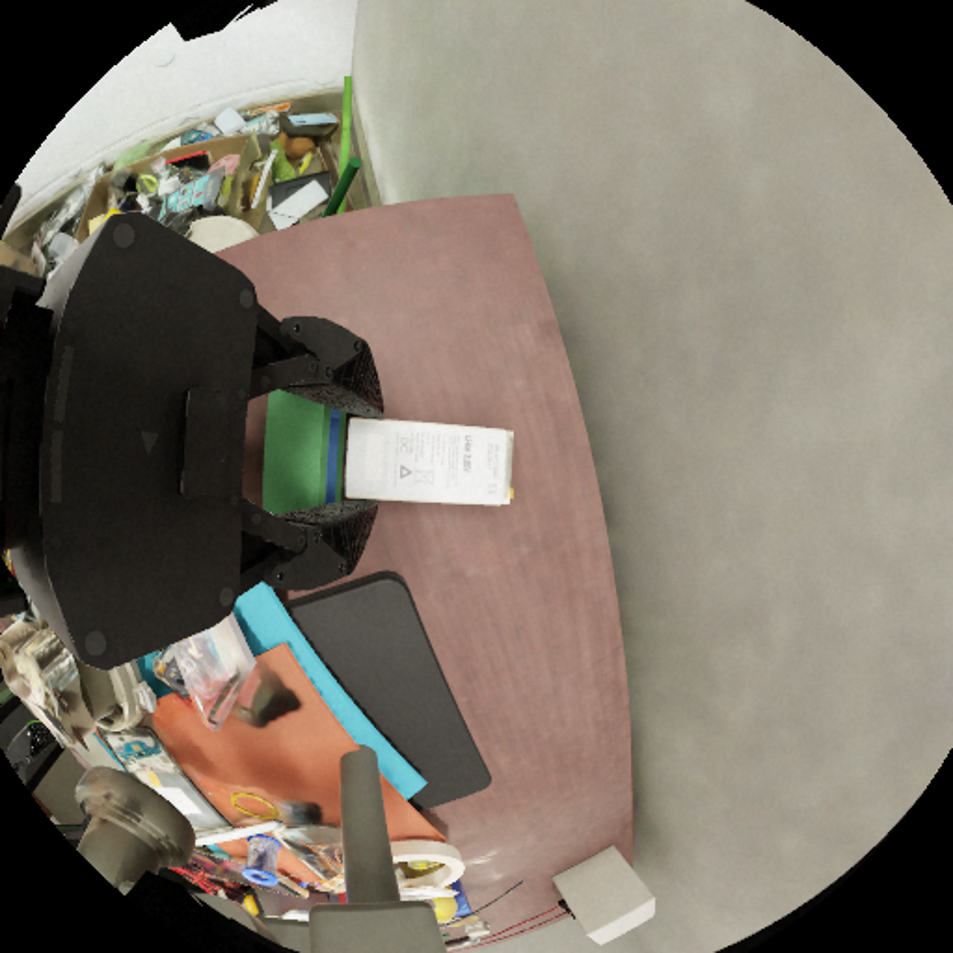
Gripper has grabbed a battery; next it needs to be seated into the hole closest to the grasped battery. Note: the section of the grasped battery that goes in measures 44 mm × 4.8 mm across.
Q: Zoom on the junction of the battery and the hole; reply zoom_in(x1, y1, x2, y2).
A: zoom_in(290, 330, 620, 660)
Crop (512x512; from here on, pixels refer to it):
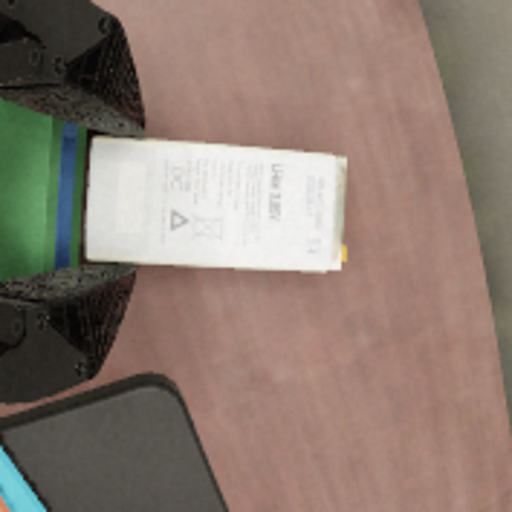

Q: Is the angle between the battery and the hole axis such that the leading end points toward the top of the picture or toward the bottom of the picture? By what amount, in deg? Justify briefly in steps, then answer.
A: Leading end at (87, 197)
50 mm back along its center line: (227, 206)
If it were straight, that would be at (225, 207)
The difference has a component of 2.1 px toward the top of the picture
At about 2.89 px/mm, that's 2.1 / 2.89 = 0.7 mm
Its back end leans asin(0.7 / 50) = 1° that way, so its leading end points toward the bottom of the picture
Answer: Down, 1°

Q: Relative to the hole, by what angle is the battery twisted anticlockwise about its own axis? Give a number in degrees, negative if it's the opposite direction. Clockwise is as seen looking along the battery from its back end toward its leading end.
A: -4

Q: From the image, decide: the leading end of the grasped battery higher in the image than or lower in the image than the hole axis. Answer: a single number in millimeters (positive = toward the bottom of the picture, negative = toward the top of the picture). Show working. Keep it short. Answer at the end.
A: Leading end at (87, 197), hole at (65, 204)
Gap along the axis ≈ 5.0 mm
Pushed straight in, it lands at (74, 196)
Its miss has a component of 8.7 px toward the top of the picture
Scale that way ≈ 2.87 px/mm
Offset = 8.7 / 2.87 = 3.0 mm
Answer: -3.0

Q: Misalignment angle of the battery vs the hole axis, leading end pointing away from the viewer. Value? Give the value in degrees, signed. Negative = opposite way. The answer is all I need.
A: -19

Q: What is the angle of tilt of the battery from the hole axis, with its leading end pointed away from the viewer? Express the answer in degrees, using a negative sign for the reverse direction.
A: -19
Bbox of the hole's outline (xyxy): [55, 131, 76, 278]
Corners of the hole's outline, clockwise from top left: (63, 131), (76, 133), (68, 274), (55, 278)
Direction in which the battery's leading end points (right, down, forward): [-0.97, -0.06, -0.25]
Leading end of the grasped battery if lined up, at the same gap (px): (77, 205)
